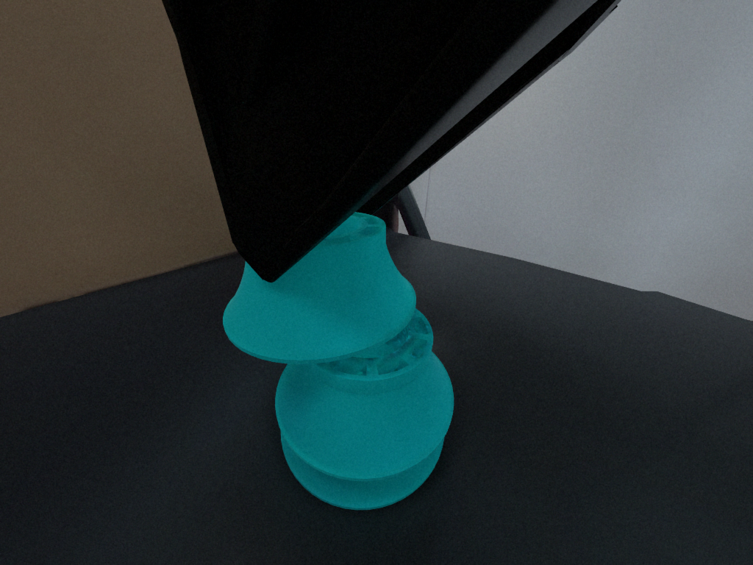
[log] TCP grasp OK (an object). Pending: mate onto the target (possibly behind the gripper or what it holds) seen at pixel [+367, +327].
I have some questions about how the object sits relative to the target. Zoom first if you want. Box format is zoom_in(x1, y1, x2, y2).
zoom_in(160, 80, 520, 440)
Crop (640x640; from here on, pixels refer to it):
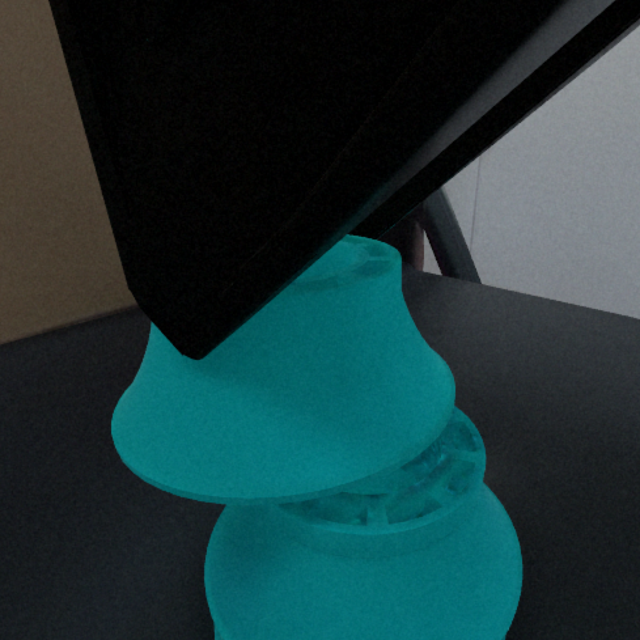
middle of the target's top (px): (368, 439)
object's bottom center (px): (294, 386)
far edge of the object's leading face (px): (300, 324)
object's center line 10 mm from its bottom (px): (288, 339)
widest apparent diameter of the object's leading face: 344 px
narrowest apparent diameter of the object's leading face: 175 px
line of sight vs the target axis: 51 degrees
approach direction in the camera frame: [-0.04, 0.88, 0.48]
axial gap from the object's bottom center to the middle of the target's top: 4.2 mm
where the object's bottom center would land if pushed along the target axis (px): (295, 403)
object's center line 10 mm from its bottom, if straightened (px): (290, 340)
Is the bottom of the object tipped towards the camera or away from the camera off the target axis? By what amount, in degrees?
1 degree towards
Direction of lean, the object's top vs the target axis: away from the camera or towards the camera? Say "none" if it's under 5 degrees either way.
none
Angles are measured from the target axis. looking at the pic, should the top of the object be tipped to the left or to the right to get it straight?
right
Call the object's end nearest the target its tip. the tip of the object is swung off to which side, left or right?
right
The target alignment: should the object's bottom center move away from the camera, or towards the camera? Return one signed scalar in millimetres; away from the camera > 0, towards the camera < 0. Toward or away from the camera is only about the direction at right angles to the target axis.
-12.5
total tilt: 3 degrees
